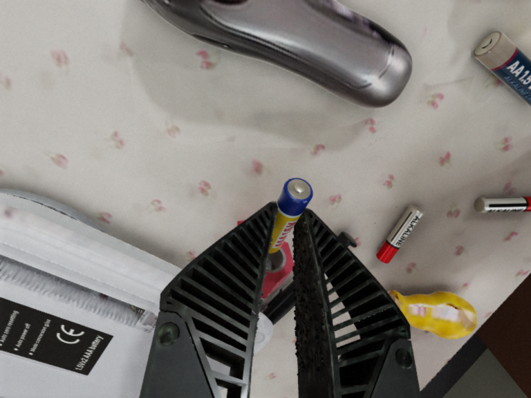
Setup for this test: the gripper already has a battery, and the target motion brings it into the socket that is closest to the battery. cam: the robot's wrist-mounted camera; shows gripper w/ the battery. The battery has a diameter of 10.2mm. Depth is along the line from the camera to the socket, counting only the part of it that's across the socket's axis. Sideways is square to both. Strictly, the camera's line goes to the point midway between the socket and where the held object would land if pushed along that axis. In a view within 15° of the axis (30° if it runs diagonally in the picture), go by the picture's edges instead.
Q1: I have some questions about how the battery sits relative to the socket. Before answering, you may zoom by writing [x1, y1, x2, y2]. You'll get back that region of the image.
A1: [210, 170, 320, 280]
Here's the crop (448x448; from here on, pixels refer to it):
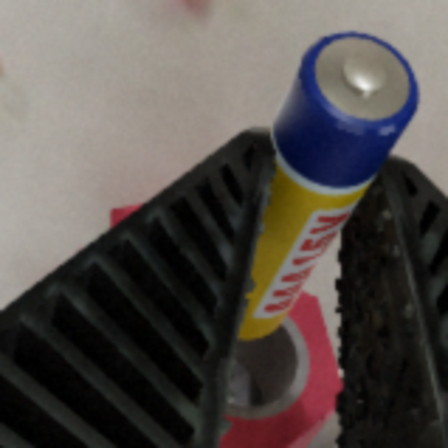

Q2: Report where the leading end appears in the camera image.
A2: (241, 298)

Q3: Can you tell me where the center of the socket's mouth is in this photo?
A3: (244, 354)

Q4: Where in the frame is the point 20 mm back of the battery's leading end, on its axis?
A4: (287, 213)

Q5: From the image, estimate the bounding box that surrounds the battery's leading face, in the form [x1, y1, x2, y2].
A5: [195, 256, 285, 342]

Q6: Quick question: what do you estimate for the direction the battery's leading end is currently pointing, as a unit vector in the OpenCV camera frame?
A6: [-0.22, 0.53, 0.82]

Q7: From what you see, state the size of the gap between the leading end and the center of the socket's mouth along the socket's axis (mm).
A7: 8 mm

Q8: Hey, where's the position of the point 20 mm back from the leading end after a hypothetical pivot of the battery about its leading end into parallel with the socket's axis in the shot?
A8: (294, 203)

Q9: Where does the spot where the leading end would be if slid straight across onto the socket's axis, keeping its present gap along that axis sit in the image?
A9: (263, 322)

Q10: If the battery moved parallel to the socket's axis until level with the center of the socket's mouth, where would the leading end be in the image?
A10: (222, 331)

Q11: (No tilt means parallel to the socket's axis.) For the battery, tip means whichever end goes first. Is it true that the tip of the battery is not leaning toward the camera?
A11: Yes

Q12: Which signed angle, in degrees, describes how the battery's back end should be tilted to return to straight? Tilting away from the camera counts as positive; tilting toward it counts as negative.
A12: +4.2°

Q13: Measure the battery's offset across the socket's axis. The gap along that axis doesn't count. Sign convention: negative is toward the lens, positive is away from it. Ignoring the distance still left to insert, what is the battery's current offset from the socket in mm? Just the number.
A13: 1
